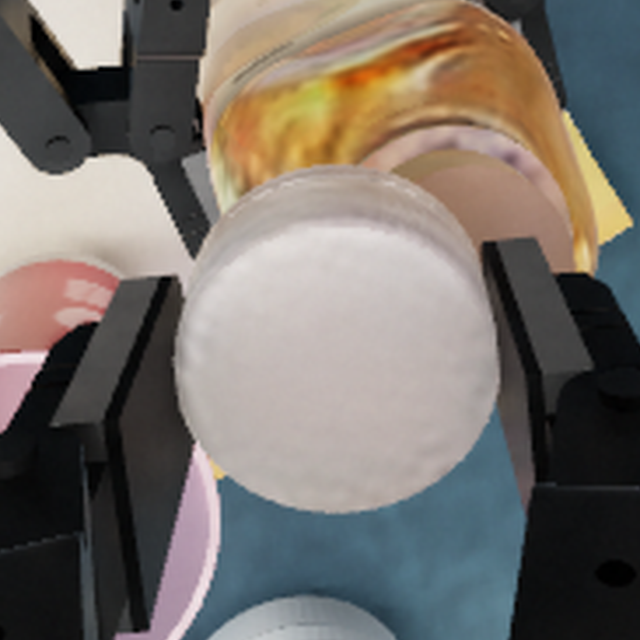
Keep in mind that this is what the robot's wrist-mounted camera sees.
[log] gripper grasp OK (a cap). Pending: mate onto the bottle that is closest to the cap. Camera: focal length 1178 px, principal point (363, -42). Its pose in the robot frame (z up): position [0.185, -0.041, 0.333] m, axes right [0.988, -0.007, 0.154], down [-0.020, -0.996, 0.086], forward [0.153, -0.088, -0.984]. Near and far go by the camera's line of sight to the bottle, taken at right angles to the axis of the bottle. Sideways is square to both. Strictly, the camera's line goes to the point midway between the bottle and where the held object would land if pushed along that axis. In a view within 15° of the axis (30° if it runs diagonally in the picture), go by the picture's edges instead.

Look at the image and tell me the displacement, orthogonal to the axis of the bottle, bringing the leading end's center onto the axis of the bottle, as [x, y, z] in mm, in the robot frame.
[18.7, -0.5, 0.0]
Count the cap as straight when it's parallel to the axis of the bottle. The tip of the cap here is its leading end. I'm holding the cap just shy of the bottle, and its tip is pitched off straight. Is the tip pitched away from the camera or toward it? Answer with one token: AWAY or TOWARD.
TOWARD
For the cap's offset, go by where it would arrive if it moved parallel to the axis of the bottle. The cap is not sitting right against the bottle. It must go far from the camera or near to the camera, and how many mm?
Far from the camera, by 9 mm.
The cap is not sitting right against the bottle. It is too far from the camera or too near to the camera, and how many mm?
Too near to the camera, by 9 mm.
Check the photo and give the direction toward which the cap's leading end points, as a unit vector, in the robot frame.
[0.13, 0.15, -0.98]
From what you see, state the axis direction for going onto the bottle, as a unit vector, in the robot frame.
[0.00, 0.00, -1.00]
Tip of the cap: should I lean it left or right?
Left.
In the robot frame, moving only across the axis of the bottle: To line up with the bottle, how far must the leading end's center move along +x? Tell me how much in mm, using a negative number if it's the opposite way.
19
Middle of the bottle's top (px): (466, 281)
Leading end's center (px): (337, 301)
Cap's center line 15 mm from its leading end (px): (337, 366)
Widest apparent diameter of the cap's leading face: 296 px
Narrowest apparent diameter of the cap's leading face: 267 px
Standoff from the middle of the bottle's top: 5 mm
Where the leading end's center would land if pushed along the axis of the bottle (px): (332, 286)
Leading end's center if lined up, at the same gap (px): (476, 295)
